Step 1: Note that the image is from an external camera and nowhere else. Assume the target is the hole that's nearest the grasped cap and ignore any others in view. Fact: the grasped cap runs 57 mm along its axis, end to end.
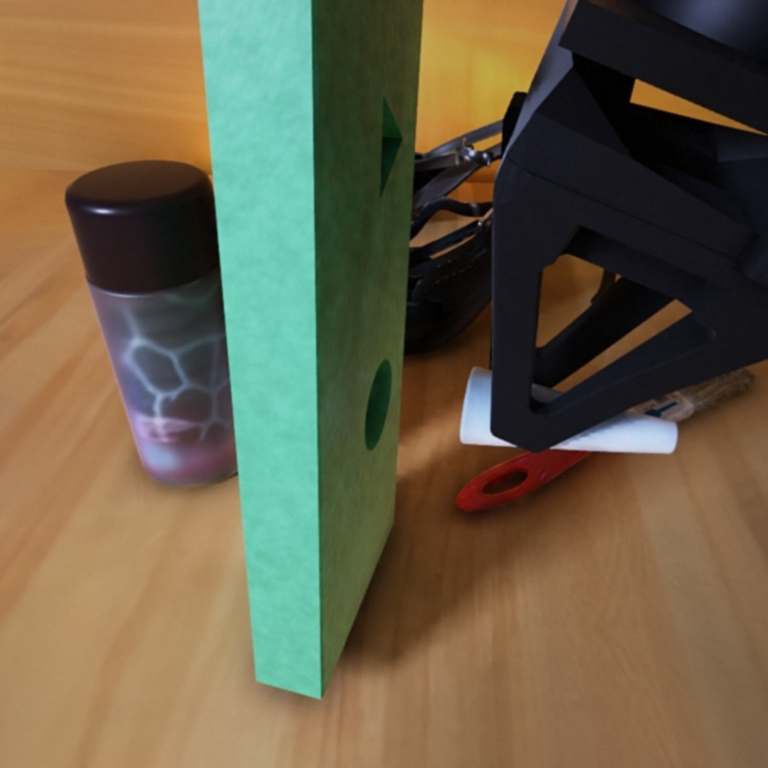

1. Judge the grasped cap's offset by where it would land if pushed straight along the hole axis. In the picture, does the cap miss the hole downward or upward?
It misses upward in the picture.

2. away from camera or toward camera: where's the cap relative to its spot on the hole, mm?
toward camera, 3.4 mm

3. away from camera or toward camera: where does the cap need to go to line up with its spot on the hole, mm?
away from camera, 3.4 mm
